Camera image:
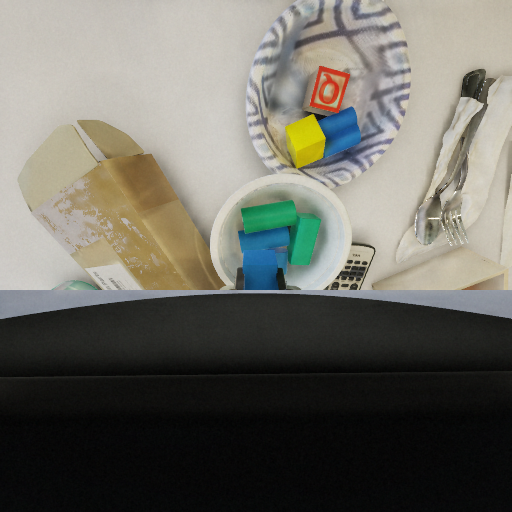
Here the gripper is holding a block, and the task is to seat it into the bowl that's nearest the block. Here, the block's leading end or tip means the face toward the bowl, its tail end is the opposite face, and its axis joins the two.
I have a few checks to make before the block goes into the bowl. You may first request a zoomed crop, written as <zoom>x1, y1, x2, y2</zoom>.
<zoom>120, 100, 410, 390</zoom>
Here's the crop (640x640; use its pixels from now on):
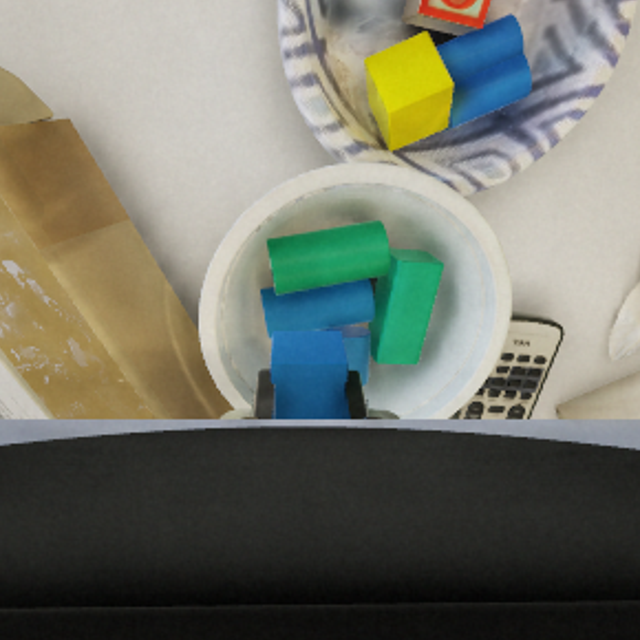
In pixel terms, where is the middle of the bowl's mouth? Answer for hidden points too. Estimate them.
(354, 328)
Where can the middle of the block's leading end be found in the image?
(306, 388)
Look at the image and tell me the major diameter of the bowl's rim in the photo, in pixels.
282 px
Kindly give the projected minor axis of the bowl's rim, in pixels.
252 px
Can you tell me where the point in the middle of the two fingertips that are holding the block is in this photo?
(308, 387)
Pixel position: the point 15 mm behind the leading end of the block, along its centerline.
(307, 406)
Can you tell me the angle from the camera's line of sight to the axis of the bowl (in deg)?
27°
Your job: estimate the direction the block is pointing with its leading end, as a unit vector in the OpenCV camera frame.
[-0.02, -0.46, 0.89]
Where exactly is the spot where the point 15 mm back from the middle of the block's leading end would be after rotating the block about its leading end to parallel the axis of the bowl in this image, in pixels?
(308, 406)
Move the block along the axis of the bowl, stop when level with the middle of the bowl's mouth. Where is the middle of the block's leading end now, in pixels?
(303, 361)
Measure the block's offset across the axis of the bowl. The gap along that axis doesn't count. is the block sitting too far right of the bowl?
no
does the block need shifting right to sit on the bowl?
yes
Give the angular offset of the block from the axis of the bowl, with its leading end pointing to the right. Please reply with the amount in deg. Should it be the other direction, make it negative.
1
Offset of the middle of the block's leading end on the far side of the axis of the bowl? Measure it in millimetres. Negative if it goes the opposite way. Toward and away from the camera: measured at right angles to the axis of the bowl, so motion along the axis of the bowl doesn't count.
12.3
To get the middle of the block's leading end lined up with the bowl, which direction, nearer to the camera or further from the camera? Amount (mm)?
nearer, 12.3 mm
